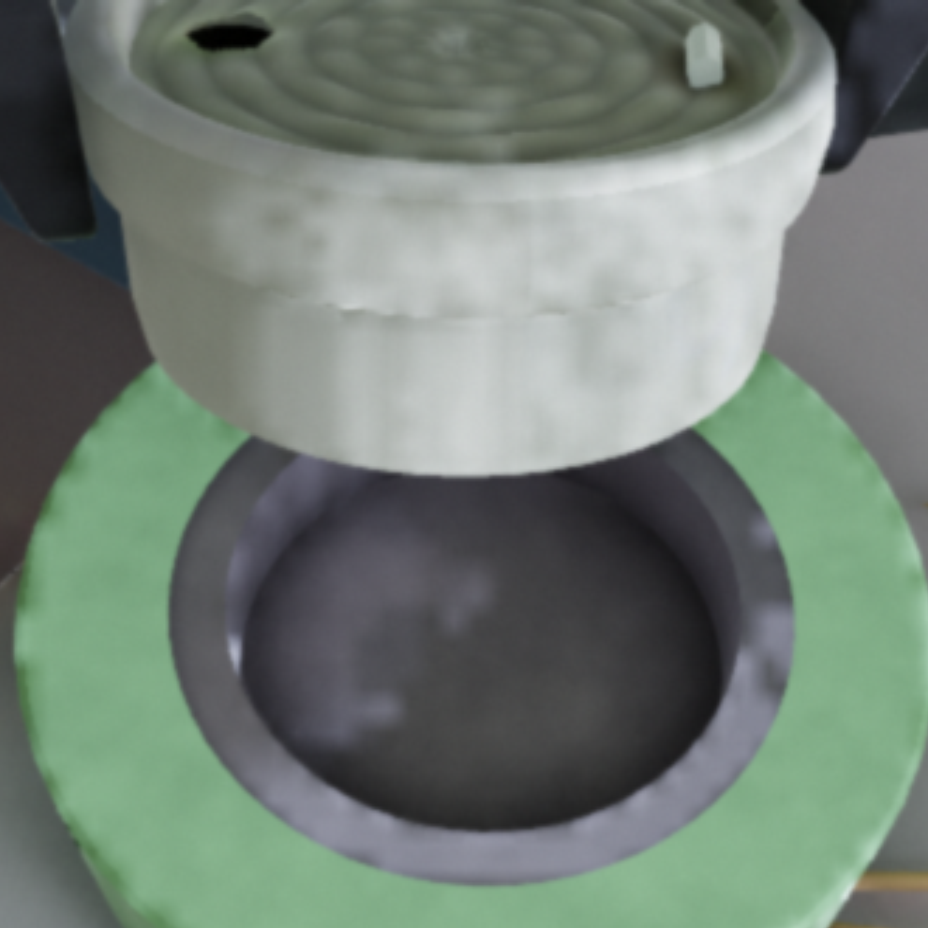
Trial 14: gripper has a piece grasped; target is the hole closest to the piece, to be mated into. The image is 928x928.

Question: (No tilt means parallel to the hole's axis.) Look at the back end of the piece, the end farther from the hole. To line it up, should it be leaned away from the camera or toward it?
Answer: Toward it
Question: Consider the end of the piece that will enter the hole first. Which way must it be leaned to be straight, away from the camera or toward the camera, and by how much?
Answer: Away from the camera, 18°
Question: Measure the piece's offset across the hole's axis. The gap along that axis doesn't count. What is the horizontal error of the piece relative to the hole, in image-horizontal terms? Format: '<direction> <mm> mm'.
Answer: left 3.2 mm
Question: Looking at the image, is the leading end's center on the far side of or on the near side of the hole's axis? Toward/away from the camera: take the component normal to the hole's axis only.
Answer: near side
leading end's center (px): [458, 299]
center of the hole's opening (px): [486, 597]
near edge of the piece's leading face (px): [447, 477]
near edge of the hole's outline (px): [481, 832]
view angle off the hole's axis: 33°
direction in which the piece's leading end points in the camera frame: [-0.05, 0.69, 0.73]
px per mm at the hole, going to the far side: 8.4
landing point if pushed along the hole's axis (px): [454, 601]
